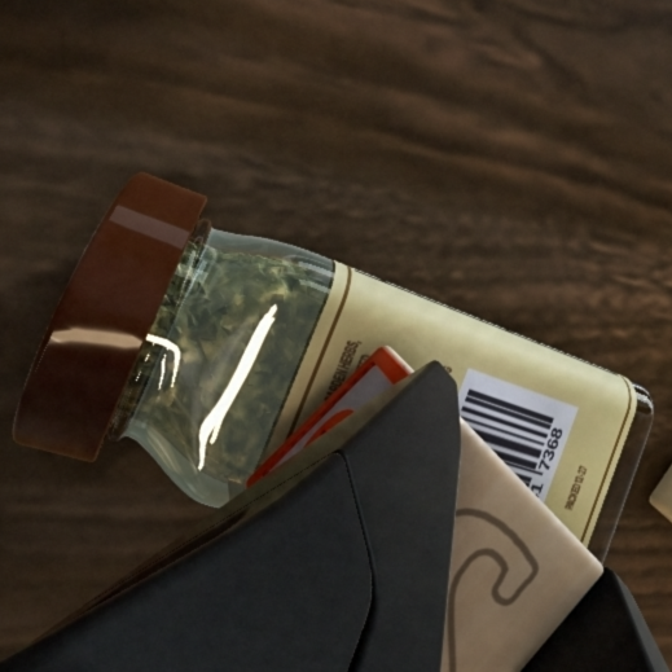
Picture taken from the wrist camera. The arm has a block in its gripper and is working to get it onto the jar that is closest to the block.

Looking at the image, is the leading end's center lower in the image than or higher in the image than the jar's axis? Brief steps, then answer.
Leading end at (381, 473), jar at (427, 430)
Gap along the axis ≈ 1.8 mm
Pushed straight on, it lands at (378, 468)
Its miss has a component of 32.0 px toward the bottom of the picture
Scale that way ≈ 5.97 px/mm
Offset = 32.0 / 5.97 = 5.4 mm
So: lower

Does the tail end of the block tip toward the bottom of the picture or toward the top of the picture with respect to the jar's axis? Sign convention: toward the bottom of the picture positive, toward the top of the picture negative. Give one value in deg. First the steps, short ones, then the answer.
Leading end at (381, 473)
10 mm back along its center line: (398, 504)
If it were straight, that would be at (400, 502)
The difference has a component of 2.1 px toward the bottom of the picture
At about 6.84 px/mm, that's 2.1 / 6.84 = 0.3 mm
Its tail end leans asin(0.3 / 10) = 2° that way, so its leading end points toward the top of the picture
So: 2

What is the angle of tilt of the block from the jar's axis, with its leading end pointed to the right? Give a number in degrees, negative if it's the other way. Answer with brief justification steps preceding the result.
Leading end at (381, 473)
10 mm back along its center line: (398, 504)
If it were straight, that would be at (400, 502)
The difference has a component of 2.3 px to the left
At about 6.79 px/mm, that's 2.3 / 6.79 = 0.3 mm
Its tail end leans asin(0.3 / 10) = 2° that way, so its leading end points to the right
So: 2

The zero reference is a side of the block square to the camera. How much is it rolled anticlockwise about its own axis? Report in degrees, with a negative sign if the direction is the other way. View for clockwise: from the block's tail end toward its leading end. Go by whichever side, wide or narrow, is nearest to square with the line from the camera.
16
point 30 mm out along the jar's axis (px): (516, 517)
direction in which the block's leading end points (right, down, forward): [-0.29, -0.09, 0.95]
